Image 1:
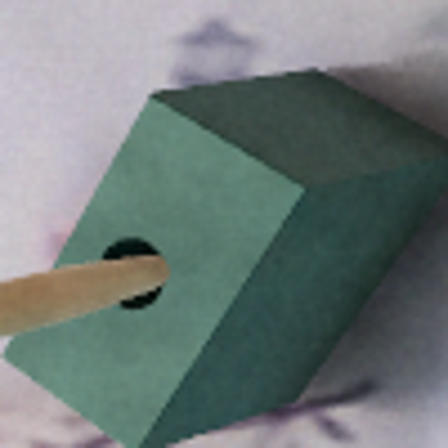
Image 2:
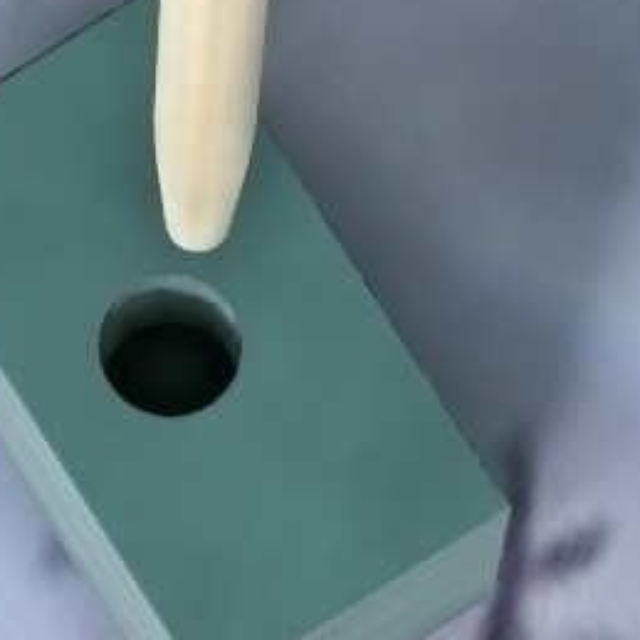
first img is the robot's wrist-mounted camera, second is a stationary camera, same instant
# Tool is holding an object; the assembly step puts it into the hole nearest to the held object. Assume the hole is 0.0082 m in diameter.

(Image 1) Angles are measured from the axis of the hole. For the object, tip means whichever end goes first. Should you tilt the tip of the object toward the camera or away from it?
toward
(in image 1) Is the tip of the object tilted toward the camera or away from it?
away
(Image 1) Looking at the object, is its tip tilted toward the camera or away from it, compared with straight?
away
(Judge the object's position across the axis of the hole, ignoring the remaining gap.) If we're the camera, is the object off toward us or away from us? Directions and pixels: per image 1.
toward us
